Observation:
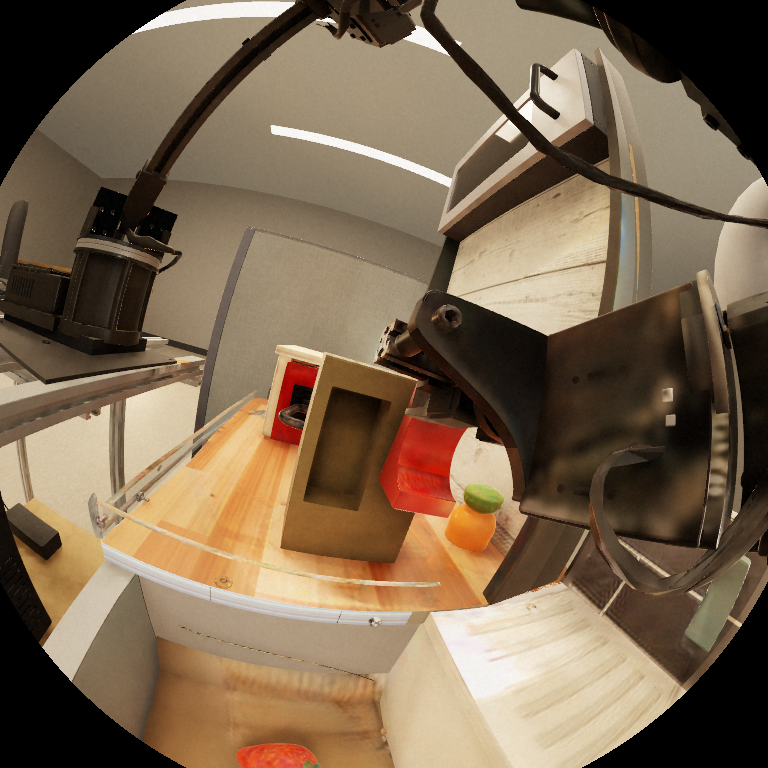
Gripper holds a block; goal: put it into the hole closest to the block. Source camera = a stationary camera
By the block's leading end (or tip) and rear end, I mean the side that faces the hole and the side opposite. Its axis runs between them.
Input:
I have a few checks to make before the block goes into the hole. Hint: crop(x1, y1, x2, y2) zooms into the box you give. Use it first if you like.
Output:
crop(270, 280, 680, 690)
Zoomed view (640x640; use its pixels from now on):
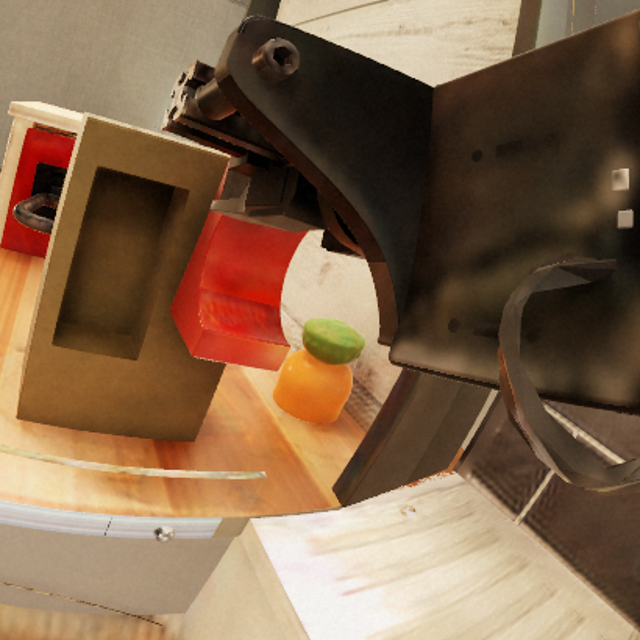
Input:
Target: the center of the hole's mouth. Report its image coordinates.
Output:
(117, 271)
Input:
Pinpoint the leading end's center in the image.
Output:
(241, 239)
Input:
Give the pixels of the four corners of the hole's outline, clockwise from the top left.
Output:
(97, 165), (190, 190), (137, 361), (51, 345)
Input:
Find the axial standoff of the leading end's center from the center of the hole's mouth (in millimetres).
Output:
1 mm
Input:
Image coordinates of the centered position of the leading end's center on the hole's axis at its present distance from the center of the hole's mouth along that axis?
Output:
(118, 273)
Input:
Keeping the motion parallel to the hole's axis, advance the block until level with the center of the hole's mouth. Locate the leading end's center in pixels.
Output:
(240, 238)
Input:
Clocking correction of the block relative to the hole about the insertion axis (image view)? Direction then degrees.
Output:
CCW 4 deg
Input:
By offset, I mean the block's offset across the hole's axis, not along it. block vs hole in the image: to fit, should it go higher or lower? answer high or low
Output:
low
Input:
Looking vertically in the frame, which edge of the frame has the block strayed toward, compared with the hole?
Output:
The top edge
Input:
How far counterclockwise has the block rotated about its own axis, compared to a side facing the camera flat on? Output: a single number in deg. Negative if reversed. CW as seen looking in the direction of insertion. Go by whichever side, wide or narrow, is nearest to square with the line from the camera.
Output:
+21
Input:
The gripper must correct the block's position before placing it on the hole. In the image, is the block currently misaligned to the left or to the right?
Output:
To the right
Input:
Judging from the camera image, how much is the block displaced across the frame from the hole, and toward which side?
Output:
40 mm toward the right
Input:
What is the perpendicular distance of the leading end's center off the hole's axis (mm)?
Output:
41 mm
